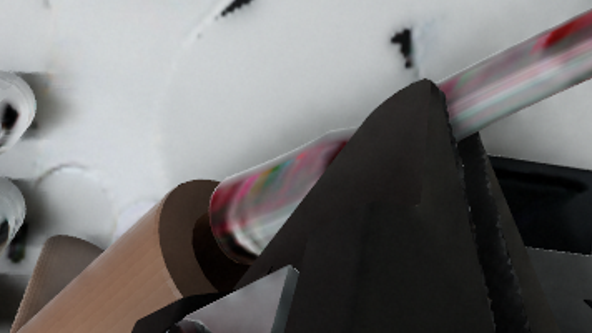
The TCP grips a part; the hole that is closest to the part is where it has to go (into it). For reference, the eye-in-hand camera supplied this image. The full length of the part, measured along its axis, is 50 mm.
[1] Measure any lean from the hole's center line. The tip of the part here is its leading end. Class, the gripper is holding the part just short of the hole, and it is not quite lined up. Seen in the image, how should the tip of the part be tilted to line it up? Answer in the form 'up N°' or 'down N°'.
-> down 12°

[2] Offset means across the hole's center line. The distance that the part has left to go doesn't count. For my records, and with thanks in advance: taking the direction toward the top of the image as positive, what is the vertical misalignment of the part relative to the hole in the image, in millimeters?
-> +2.5 mm

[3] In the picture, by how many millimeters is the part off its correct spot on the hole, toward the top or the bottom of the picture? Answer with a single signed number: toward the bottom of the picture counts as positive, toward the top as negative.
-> -2.5 mm

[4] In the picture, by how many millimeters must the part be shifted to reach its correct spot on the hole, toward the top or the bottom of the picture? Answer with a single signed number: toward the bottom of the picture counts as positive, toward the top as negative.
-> +2.5 mm
